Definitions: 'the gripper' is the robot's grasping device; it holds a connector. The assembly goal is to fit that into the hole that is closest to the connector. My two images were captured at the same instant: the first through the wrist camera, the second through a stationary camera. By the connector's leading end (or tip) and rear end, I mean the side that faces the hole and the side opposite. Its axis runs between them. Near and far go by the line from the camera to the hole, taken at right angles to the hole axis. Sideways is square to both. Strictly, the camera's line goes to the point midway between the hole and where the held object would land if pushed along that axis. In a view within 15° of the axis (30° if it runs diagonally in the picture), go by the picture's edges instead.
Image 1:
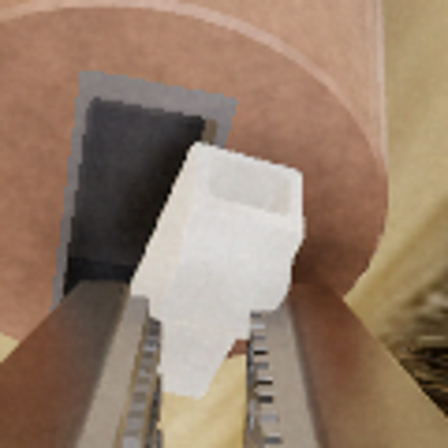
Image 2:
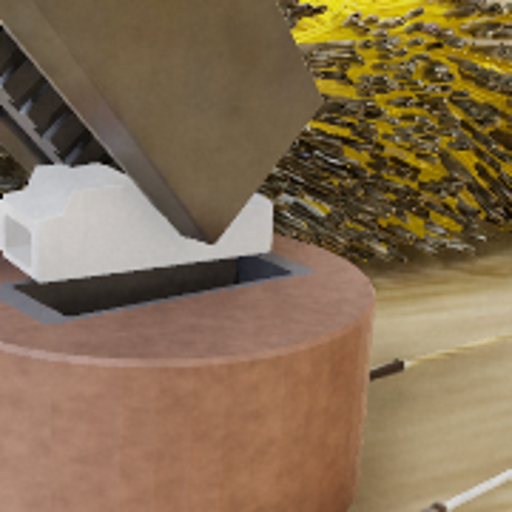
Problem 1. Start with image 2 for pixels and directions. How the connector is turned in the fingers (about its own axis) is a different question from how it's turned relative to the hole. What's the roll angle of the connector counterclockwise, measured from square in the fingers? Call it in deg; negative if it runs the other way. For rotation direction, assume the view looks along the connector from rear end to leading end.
-18.8
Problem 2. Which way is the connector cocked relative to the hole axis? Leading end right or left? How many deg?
Right, 1.0°
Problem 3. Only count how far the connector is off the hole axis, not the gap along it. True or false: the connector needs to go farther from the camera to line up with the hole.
False
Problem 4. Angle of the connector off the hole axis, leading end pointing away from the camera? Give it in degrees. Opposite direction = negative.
0.1
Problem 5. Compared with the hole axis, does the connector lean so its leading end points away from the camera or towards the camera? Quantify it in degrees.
Away, 0.1°
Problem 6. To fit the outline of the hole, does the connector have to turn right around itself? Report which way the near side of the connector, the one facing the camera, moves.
Yes
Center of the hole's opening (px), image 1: [131, 224]
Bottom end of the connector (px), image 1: [198, 255]
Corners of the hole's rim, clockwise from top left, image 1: [89, 96], [219, 120], [163, 321], [60, 306]
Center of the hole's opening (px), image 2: [162, 279]
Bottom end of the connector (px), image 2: [144, 254]
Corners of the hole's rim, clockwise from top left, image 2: [9, 286], [239, 248], [295, 273], [67, 317]
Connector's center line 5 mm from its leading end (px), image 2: [144, 214]
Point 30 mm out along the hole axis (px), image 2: [172, 13]
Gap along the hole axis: 0.6 mm
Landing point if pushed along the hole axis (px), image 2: [143, 259]
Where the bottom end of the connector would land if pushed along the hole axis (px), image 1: [198, 250]
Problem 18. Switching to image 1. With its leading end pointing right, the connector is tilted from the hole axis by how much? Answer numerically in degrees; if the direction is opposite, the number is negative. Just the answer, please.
-0.6
